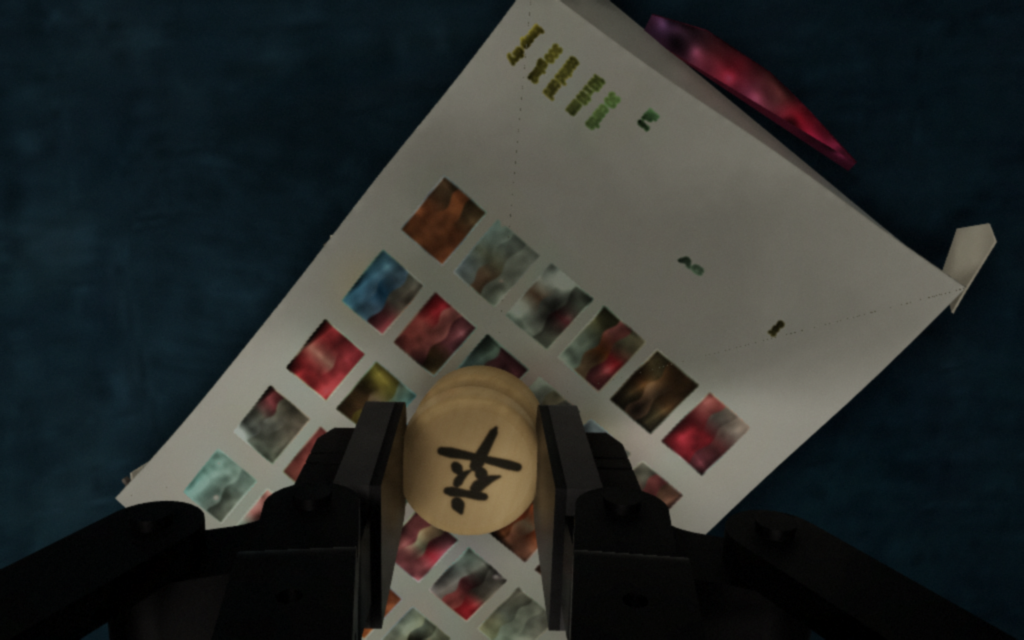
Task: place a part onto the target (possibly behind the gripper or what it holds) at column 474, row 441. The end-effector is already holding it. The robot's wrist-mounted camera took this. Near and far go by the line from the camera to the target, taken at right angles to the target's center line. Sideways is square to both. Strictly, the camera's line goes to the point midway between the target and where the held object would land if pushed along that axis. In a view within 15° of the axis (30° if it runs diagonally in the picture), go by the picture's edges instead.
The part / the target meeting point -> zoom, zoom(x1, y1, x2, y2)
zoom(300, 350, 560, 610)
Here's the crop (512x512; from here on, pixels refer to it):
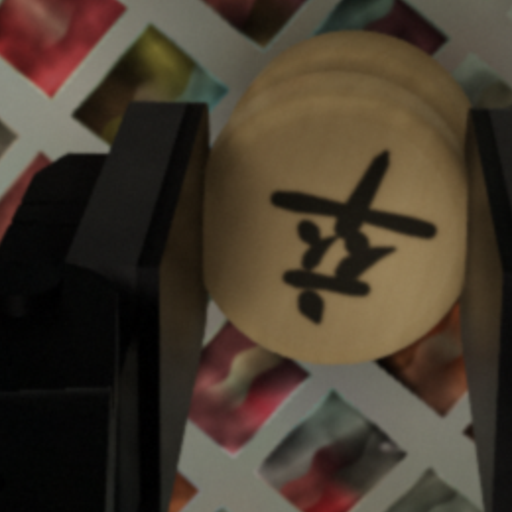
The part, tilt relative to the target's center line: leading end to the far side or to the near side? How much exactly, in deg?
7 degrees to the far side
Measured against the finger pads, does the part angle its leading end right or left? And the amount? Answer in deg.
0 degrees
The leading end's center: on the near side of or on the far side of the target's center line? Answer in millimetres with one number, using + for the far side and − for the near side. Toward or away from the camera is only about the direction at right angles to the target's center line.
0
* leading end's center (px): (336, 199)
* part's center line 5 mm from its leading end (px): (335, 217)
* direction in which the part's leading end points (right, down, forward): [-0.03, -0.18, 0.98]
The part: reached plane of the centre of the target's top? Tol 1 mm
no
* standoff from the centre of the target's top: 6 mm
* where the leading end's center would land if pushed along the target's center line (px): (347, 177)
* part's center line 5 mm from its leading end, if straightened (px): (326, 219)
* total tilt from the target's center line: 10 degrees
